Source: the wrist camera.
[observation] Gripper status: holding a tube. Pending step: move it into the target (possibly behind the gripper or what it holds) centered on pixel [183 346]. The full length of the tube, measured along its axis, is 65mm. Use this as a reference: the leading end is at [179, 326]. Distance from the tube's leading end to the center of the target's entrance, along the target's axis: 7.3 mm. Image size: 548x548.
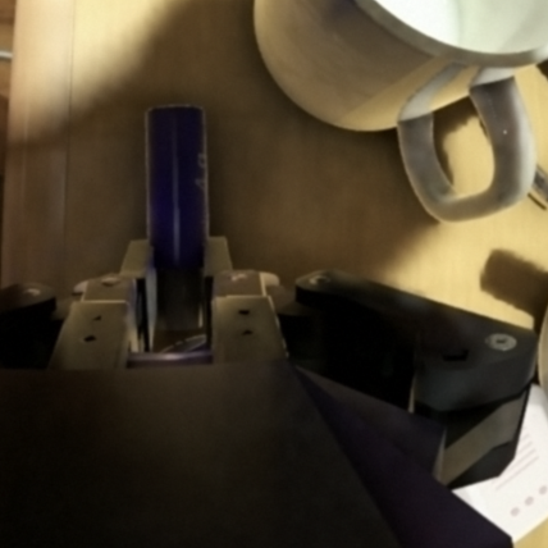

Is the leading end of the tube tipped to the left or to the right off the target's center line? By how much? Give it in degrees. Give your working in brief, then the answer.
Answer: Leading end at [179, 326]
50 mm back along its center line: [177, 159]
If it were straight, that would be at [118, 172]
The difference has a component of 59.1 px to the right
At about 3.34 px/mm, that's 59.1 / 3.34 = 17.7 mm
Its back end leans asin(17.7 / 50) = 21° that way, so its leading end points to the left
Answer: left, 21 deg

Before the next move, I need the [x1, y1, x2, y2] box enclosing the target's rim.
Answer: [160, 336, 206, 356]

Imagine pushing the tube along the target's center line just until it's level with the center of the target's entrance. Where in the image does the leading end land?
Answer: [188, 348]

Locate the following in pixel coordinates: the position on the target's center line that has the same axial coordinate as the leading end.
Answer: [174, 325]
